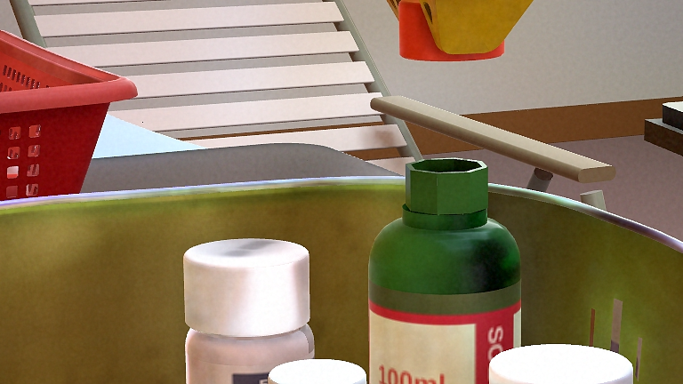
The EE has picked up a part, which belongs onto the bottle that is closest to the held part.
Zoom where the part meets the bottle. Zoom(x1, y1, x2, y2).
zoom(320, 20, 540, 240)
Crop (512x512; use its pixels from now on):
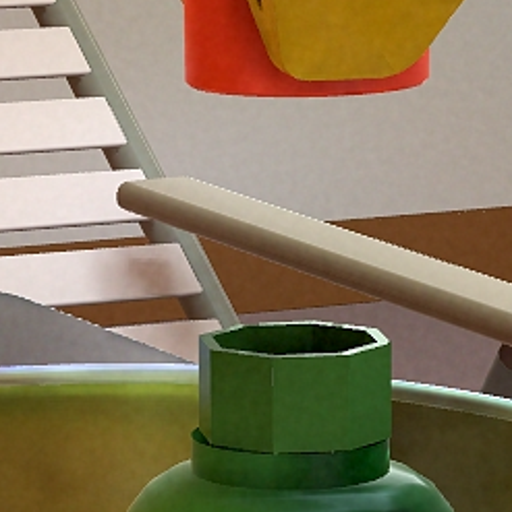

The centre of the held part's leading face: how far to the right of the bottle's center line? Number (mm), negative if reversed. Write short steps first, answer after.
Lower end at (307, 82), bottle at (294, 338)
Gap along the axis ≈ 29.2 mm
Pushed straight on, it lands at (306, 337)
Its miss has a component of 12.3 px to the right
Scale that way ≈ 8.85 px/mm
Offset = 12.3 / 8.85 = 1.4 mm
=> +1.4

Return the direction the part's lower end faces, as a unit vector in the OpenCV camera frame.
[0.02, 0.98, 0.19]

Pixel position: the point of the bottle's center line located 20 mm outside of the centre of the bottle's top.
(294, 163)
